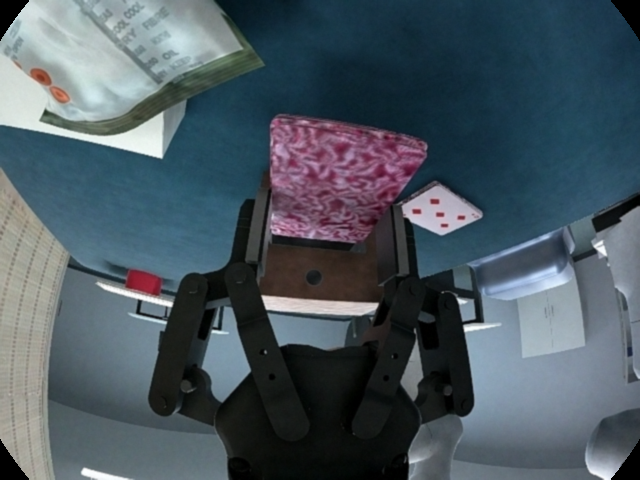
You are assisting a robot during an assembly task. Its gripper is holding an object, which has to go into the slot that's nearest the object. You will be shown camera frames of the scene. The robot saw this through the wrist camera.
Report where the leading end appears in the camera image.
[317, 235]
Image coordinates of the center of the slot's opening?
[315, 240]
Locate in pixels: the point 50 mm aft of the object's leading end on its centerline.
[333, 189]
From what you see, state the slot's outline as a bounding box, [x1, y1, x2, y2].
[269, 229, 360, 251]
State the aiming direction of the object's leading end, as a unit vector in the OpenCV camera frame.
[-0.15, 0.40, 0.90]
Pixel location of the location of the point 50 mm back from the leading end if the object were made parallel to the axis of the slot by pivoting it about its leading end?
[335, 189]
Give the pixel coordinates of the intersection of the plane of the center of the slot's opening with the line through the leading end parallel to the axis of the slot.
[314, 244]
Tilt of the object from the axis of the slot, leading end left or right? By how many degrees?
Right, 0.7 degrees
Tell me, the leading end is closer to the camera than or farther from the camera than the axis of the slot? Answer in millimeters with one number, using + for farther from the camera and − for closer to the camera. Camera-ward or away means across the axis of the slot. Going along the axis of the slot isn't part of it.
-3
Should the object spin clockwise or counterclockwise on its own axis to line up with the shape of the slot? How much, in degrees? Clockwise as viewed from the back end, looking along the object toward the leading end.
Counterclockwise, 0.2 degrees
